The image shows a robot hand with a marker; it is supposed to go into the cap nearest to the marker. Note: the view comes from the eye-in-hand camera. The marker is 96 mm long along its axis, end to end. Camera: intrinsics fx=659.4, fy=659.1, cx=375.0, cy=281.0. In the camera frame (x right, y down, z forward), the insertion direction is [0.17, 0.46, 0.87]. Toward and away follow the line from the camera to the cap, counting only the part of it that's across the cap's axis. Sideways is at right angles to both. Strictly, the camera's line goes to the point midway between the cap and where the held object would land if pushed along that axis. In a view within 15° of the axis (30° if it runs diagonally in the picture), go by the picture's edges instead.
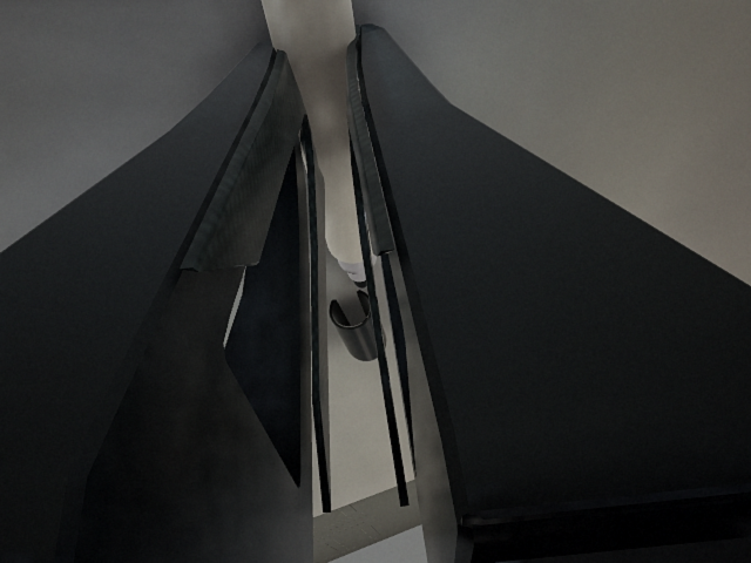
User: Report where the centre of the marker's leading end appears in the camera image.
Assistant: (363, 286)
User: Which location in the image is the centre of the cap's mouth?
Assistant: (350, 307)
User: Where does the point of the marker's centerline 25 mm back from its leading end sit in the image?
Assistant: (351, 228)
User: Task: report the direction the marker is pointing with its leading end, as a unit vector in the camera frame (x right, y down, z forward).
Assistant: [0.07, 0.46, 0.88]
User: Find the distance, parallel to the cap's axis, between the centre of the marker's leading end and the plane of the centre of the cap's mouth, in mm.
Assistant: 2.9 mm
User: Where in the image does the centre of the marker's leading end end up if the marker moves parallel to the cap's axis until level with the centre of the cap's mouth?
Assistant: (365, 292)
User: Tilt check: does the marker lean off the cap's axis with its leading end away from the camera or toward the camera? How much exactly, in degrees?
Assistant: 2° away
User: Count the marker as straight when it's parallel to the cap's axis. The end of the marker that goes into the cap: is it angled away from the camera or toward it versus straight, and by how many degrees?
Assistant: Away from the camera, 2°
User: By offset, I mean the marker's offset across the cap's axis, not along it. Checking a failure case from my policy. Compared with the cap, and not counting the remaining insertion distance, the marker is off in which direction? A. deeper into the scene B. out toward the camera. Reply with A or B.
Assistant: A
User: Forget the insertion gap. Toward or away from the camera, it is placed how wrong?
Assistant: Too far away from the camera
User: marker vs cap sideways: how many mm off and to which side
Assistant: 4.6 mm, right
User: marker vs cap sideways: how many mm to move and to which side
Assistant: 4.6 mm, left
